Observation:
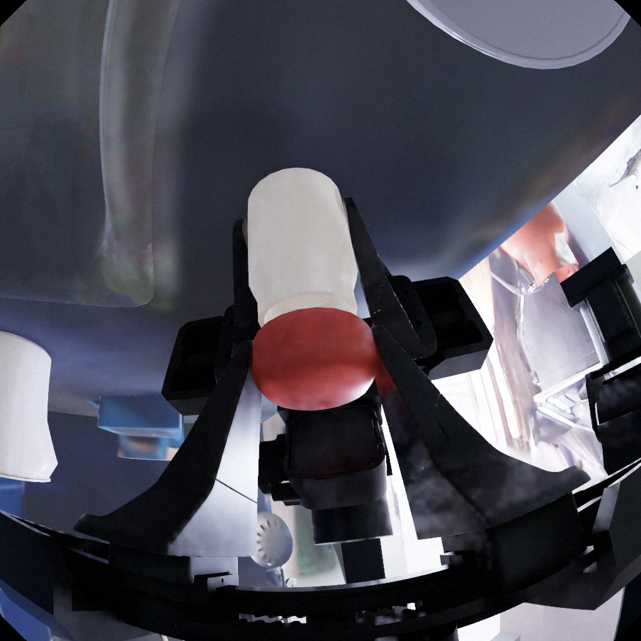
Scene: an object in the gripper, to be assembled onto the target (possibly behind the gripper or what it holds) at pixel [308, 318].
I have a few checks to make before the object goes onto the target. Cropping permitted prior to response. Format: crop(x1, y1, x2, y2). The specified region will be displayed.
crop(240, 260, 420, 440)
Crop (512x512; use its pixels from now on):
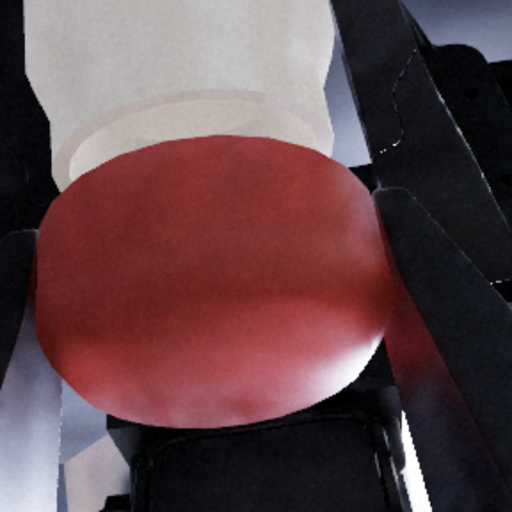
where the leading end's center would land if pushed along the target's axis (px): x=201, y=189
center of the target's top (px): x=194, y=166

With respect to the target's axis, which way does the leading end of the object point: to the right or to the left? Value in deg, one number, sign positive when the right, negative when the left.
1.2
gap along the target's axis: 8.0 mm
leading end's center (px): x=208, y=247
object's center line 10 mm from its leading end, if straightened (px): x=218, y=325

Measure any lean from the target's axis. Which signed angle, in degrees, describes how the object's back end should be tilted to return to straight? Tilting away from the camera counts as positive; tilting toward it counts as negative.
+12.1°

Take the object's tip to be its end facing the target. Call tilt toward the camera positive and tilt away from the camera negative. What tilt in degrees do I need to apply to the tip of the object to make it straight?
+12.1°
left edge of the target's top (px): x=53, y=183

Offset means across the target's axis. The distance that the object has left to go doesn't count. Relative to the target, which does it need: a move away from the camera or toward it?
toward
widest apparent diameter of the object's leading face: 341 px
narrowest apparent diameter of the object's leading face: 191 px
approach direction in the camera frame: [-0.13, -0.89, 0.44]
